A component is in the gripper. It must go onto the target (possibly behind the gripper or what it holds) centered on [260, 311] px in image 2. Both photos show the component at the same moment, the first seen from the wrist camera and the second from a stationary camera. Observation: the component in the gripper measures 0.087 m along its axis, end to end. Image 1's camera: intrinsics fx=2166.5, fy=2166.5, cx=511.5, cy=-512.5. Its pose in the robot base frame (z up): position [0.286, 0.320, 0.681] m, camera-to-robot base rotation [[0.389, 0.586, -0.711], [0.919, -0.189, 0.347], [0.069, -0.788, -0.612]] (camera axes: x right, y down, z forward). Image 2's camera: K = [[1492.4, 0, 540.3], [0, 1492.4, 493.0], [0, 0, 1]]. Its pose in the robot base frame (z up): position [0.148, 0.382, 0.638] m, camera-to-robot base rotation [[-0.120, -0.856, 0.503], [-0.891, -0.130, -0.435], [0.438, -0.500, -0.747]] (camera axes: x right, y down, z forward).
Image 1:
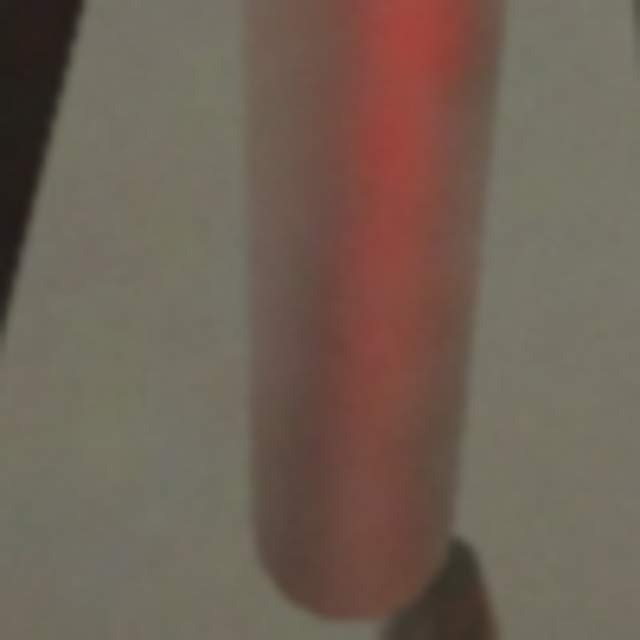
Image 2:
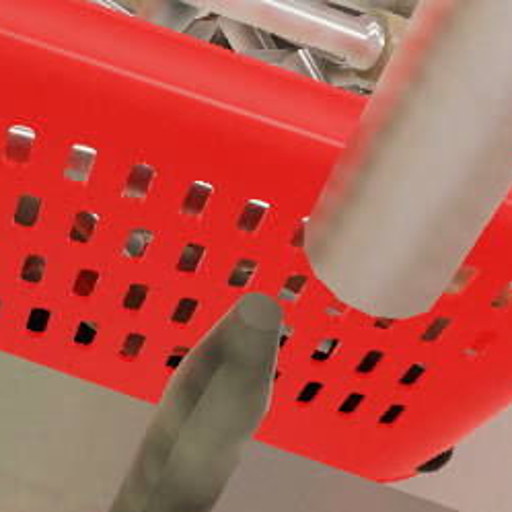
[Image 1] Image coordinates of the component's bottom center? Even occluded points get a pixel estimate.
[353, 517]
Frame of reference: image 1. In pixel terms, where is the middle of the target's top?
[447, 567]
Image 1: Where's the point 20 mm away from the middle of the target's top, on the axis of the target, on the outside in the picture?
[465, 400]
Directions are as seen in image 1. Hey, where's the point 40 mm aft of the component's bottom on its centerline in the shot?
[370, 116]
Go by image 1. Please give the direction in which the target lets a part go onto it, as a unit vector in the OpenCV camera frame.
[-0.07, 0.79, 0.61]
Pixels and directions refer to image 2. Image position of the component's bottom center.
[375, 258]
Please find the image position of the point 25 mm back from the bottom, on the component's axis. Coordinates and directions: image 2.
[508, 27]
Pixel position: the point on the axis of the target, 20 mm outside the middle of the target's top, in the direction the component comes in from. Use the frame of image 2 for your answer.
[342, 149]
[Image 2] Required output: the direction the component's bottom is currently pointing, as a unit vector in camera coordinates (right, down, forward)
[-0.44, 0.51, 0.74]
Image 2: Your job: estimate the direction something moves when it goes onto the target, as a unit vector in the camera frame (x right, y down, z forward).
[-0.44, 0.50, 0.75]
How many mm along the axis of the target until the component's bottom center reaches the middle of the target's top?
9.9 mm
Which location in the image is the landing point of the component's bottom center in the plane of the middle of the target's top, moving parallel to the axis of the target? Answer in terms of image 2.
[333, 329]
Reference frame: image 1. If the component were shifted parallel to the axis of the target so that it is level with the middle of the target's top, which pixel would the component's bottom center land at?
[350, 596]
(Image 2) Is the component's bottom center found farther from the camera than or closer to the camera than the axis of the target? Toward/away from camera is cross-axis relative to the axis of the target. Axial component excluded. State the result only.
farther
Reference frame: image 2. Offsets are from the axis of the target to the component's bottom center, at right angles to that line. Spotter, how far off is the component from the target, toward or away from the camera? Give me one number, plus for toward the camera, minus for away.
-2.1 mm
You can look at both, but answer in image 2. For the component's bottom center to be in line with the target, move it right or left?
left
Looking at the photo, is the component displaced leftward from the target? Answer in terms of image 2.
No
